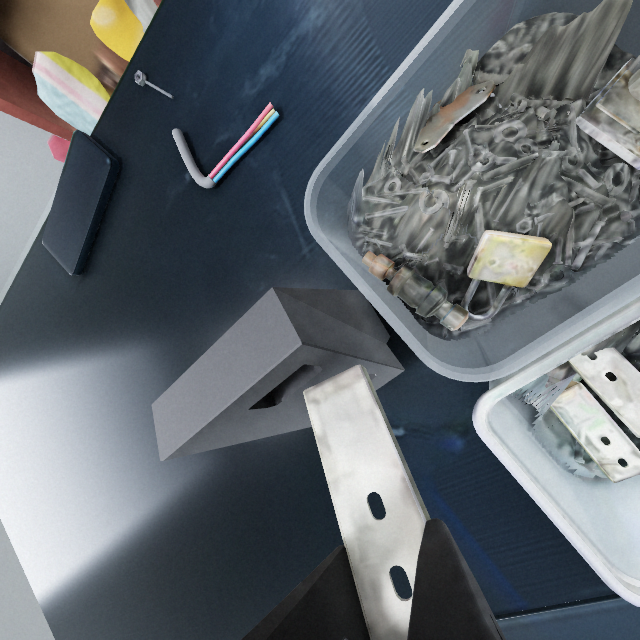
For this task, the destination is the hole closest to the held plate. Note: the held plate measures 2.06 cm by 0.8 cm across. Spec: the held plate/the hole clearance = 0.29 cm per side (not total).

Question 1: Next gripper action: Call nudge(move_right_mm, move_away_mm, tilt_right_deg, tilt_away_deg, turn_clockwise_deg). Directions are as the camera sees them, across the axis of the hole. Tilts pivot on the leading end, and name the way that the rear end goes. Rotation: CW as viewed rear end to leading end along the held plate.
nudge(-15.0, 5.4, 10, 2, -9)
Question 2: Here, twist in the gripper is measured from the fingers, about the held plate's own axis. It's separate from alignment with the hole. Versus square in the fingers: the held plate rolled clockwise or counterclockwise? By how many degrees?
Clockwise, 3°
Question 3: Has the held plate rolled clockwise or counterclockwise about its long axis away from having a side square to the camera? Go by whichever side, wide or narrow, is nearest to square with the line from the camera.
Counterclockwise
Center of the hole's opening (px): (287, 388)
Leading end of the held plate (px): (335, 379)
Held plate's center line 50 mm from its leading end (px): (410, 594)
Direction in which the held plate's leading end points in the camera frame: [-0.29, -0.80, 0.53]
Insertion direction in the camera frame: [-0.46, -0.75, 0.48]
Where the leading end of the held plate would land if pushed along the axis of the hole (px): (325, 361)
